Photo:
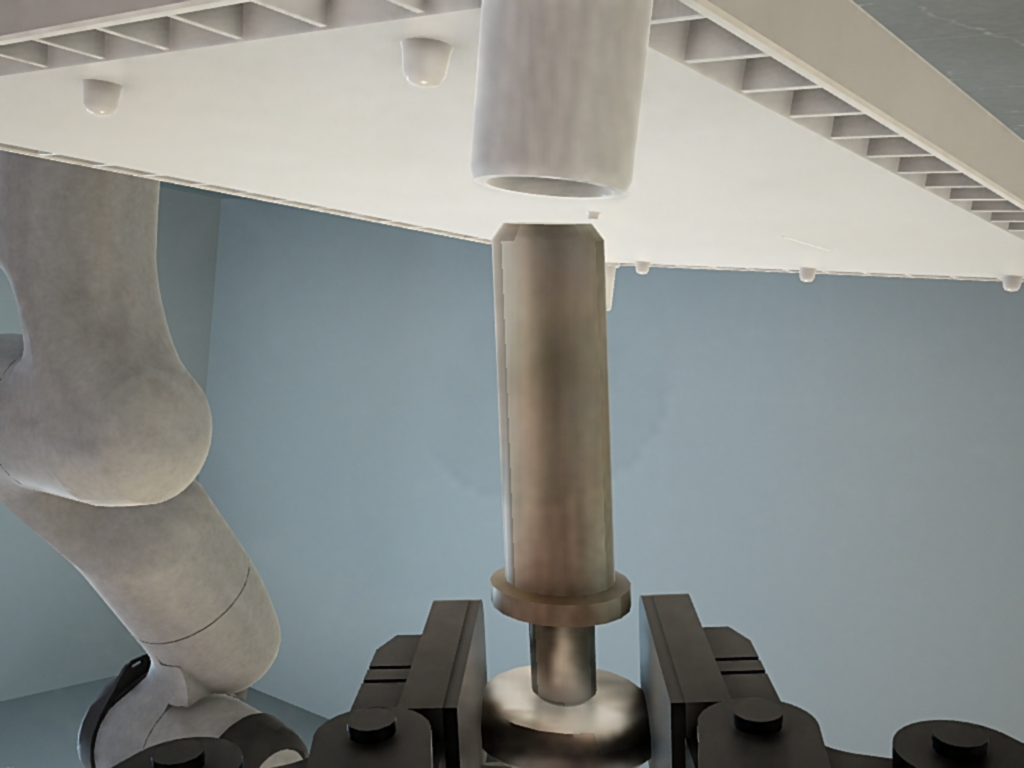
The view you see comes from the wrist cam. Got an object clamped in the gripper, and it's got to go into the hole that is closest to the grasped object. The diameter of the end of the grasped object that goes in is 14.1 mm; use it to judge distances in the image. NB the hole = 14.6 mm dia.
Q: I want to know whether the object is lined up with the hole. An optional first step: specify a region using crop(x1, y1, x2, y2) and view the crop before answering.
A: crop(320, 60, 900, 640)
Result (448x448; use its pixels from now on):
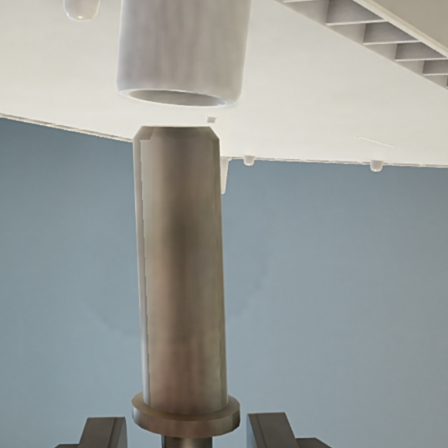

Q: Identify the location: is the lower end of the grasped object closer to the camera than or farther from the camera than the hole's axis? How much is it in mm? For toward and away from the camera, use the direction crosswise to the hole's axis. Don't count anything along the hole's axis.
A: Closer, 1.8 mm

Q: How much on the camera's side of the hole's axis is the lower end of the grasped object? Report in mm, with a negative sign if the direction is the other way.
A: 1.8

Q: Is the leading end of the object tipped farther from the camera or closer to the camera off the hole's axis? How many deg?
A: Closer, 12°

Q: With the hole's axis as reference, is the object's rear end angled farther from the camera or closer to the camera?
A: Farther

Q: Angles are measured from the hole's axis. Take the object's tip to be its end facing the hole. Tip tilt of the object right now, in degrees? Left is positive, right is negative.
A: +6°

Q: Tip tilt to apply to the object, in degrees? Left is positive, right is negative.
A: -6°

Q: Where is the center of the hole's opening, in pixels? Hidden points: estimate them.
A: (177, 98)

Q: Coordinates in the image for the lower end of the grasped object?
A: (175, 123)

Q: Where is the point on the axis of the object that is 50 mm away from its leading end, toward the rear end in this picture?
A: (176, 415)

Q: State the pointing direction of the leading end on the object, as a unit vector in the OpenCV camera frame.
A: [-0.01, -0.97, -0.24]

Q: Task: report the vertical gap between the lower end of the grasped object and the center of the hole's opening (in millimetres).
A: 4.2 mm

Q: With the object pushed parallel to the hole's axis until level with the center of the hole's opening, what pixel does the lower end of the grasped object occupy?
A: (177, 97)

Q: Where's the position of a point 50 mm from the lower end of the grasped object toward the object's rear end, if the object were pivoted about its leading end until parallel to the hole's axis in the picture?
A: (146, 434)
